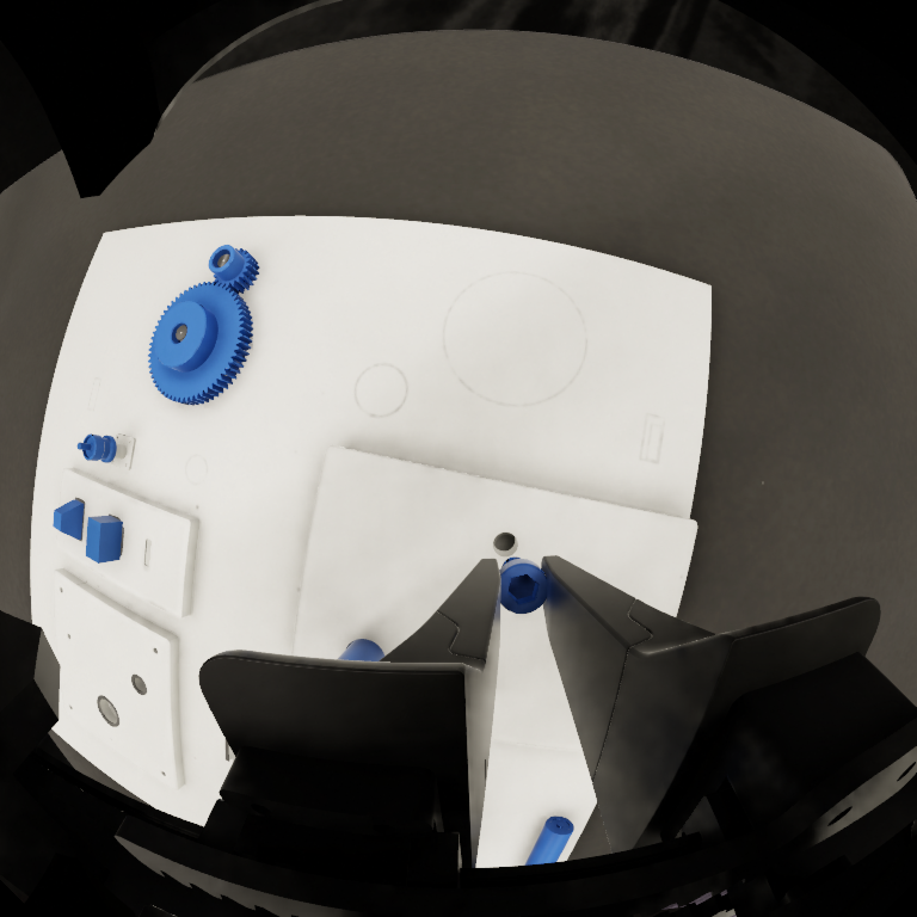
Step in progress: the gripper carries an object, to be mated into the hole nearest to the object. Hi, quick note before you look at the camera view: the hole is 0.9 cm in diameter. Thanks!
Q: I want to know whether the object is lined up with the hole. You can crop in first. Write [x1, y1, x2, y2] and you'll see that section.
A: [440, 490, 560, 610]
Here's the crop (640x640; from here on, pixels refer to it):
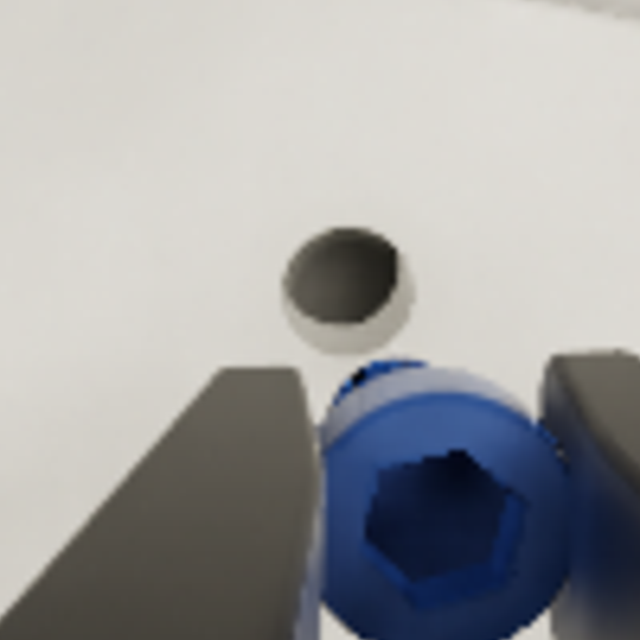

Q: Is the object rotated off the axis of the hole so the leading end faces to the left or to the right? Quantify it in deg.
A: 1° left

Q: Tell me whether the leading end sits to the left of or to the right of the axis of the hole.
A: Right

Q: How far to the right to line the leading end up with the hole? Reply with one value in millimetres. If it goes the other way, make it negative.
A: -2

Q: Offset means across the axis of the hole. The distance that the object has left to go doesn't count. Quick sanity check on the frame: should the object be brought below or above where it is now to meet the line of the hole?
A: Above

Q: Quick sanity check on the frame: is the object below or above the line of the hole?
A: Below

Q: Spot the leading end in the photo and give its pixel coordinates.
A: [395, 425]

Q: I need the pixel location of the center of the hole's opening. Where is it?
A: [347, 292]

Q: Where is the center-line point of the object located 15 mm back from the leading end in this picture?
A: [416, 472]

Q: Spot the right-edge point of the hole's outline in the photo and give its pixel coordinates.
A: [413, 291]

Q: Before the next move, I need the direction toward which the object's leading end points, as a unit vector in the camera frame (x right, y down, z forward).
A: [0.06, 0.09, 0.99]

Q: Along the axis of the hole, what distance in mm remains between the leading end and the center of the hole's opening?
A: Unclear when looking along the axis: roughly 16 to 33 mm. A side view would settle it.

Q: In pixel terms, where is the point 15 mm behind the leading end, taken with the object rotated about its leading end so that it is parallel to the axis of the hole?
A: [413, 479]

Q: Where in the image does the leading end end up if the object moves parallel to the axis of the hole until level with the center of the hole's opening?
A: [370, 350]
